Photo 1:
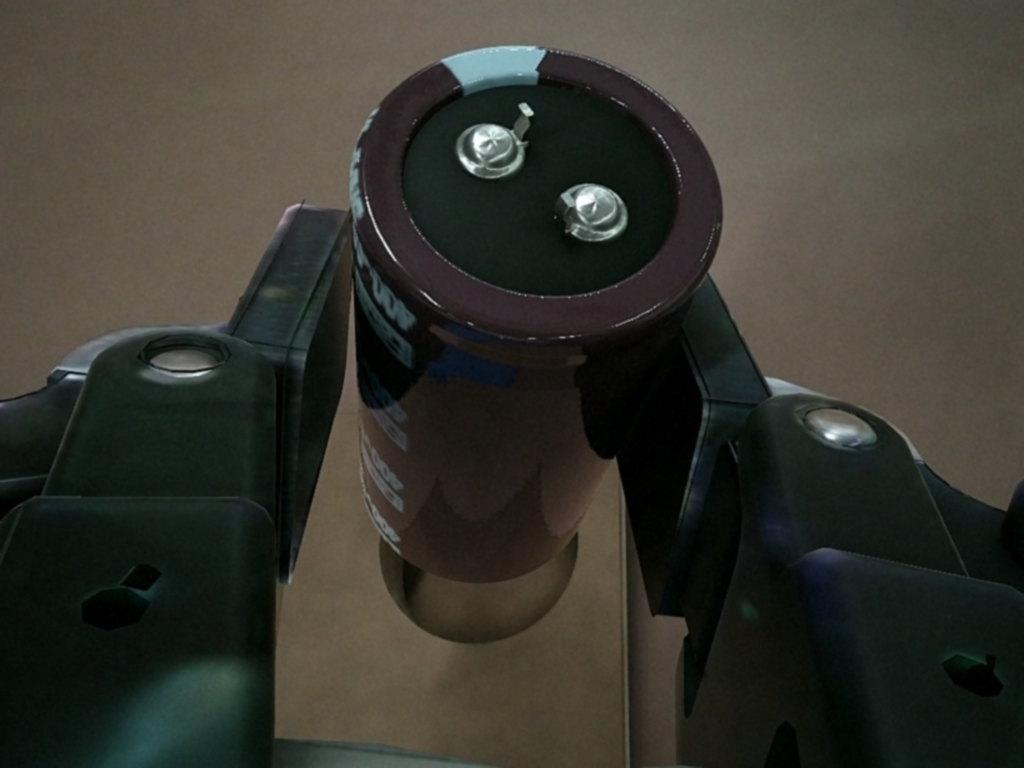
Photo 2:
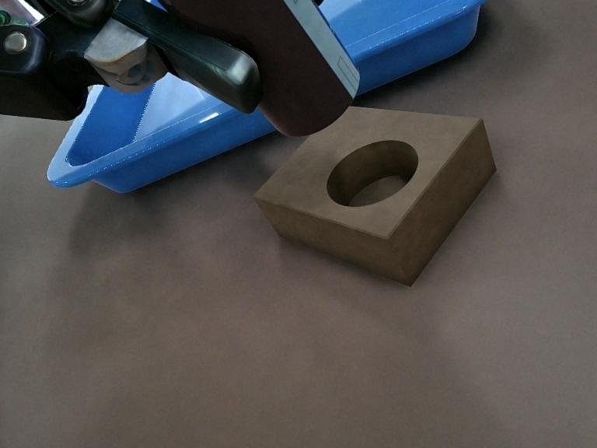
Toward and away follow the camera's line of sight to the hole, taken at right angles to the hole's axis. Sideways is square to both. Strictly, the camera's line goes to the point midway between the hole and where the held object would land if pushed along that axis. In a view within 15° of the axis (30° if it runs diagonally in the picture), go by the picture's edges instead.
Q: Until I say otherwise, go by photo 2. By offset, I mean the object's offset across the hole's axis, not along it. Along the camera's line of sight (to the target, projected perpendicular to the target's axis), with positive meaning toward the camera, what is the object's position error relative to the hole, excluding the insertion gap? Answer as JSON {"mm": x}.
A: {"mm": 2.3}

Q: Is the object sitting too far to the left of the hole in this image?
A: Yes

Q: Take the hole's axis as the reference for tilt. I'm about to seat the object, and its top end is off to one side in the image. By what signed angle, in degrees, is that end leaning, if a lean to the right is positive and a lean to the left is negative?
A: -9°

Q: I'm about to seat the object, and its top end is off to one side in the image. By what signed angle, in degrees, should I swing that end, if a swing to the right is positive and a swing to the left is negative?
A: 9°

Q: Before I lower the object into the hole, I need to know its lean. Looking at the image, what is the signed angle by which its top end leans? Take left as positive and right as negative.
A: 9°

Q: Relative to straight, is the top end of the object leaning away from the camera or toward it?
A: It leans 11 degrees toward the camera.

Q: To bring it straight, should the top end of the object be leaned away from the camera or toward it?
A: Lean it 11 degrees away from the camera.
